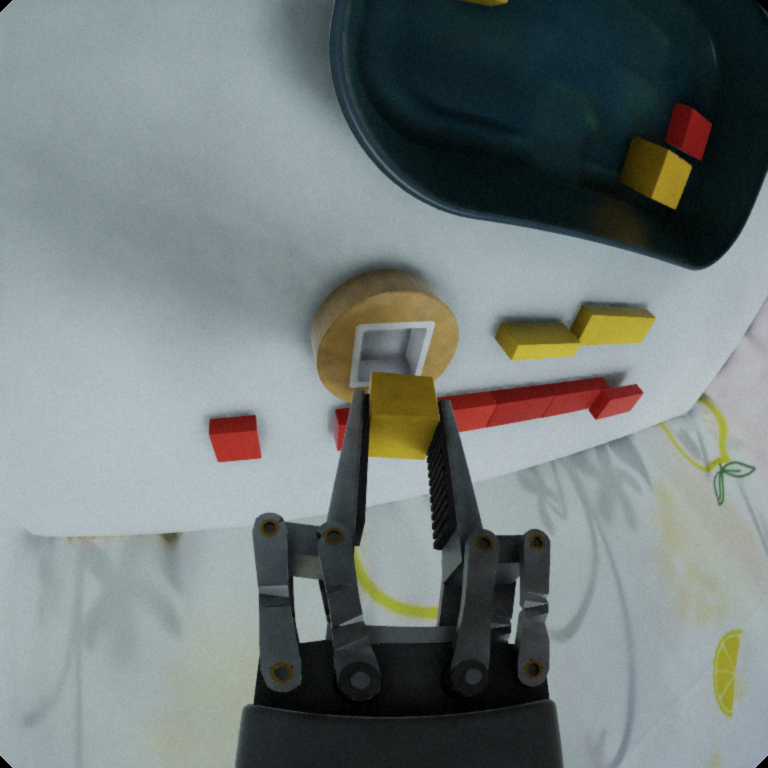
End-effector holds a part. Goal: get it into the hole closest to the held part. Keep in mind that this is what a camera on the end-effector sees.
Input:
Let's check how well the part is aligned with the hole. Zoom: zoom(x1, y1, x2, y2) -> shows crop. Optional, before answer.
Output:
zoom(290, 260, 480, 450)
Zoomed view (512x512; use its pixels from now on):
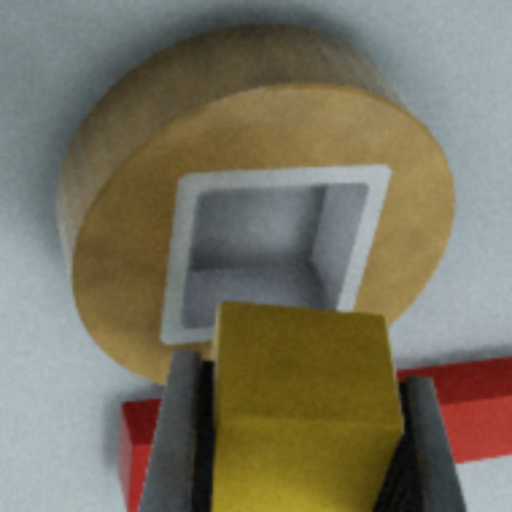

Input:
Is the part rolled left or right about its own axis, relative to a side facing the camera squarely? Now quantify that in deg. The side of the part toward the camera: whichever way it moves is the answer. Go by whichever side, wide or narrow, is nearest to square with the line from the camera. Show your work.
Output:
Across its leading end, its midline runs from (209, 359) to (369, 372)
Square to the camera, that would run from (209, 370) to (371, 361)
So it's rolled about 11° right
Answer: 11 degrees right

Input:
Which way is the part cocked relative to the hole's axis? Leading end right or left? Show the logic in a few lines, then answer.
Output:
Leading end at (290, 366)
20 mm back along its center line: (295, 452)
If it were straight, that would be at (326, 452)
The difference has a component of 28.1 px left
At about 6.07 px/mm, that's 28.1 / 6.07 = 4.6 mm
Its back end leans asin(4.6 / 20) = 13° that way, so its leading end points right
Answer: right

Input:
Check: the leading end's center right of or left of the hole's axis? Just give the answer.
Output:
left

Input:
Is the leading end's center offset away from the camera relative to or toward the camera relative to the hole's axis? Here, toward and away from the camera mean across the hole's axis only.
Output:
away

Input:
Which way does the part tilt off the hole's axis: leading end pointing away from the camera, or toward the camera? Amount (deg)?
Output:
8 degrees away

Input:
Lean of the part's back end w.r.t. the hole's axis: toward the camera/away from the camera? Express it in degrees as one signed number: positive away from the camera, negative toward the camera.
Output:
-8

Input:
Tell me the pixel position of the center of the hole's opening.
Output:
(272, 258)

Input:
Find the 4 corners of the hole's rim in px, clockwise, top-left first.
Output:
(197, 190), (370, 182), (335, 315), (179, 330)

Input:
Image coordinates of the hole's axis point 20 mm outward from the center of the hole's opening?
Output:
(306, 334)

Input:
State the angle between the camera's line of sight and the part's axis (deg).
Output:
45

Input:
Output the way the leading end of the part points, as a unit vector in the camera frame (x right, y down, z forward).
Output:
[-0.01, -0.68, 0.73]

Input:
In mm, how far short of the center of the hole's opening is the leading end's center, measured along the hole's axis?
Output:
17.0 mm

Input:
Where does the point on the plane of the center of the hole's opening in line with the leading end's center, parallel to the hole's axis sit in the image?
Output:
(263, 301)

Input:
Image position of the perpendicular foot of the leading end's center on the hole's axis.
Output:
(300, 322)
